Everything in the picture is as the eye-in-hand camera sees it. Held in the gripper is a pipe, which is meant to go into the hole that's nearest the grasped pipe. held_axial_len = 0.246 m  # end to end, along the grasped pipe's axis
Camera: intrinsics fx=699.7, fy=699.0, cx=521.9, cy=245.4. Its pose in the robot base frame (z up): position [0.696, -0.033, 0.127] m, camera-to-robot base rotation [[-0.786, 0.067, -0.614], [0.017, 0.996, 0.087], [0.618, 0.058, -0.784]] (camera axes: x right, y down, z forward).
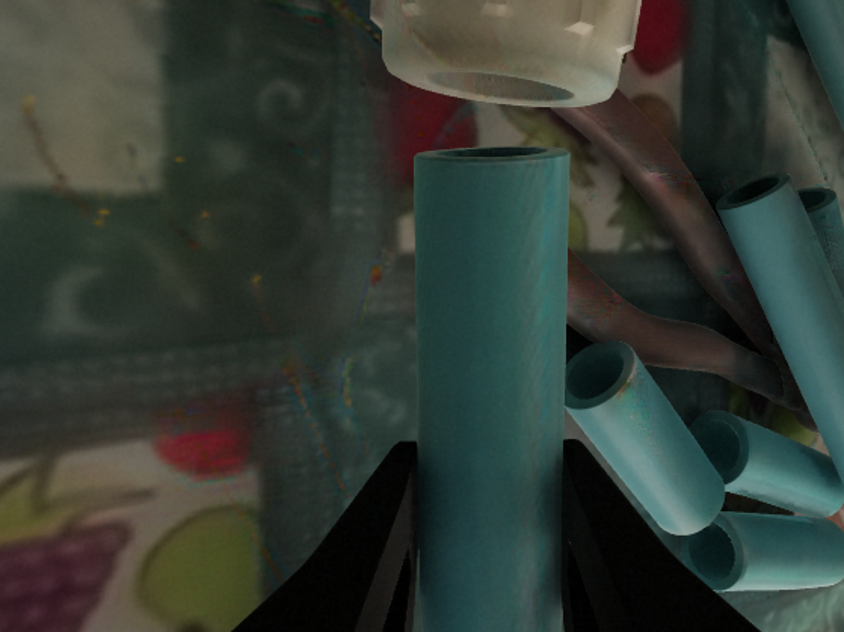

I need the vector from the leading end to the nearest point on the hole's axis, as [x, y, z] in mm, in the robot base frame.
[-7.2, 0.4, -9.9]
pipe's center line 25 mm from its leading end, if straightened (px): (472, 330)
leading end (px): (492, 147)
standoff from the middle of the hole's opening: 10.0 mm
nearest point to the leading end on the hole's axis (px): (492, 154)
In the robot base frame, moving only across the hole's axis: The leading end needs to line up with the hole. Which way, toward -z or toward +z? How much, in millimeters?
9.9 mm -z
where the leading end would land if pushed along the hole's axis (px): (500, 73)
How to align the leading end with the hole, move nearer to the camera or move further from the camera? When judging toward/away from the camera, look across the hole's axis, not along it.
further
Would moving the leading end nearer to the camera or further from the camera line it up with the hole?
further
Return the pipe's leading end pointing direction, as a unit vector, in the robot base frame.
[0.03, -0.99, 0.09]
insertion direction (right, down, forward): [0.11, -0.99, -0.05]
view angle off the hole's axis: 81°
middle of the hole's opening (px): (499, 88)
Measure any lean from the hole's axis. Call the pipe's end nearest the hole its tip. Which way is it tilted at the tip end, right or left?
left
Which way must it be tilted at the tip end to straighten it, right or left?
right
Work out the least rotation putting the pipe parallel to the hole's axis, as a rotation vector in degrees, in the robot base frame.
[2, -1, -9]
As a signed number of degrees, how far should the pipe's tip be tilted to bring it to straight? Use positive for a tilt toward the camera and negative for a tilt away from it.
-7°
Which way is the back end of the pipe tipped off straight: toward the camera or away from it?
The back end is tipped away from the camera.
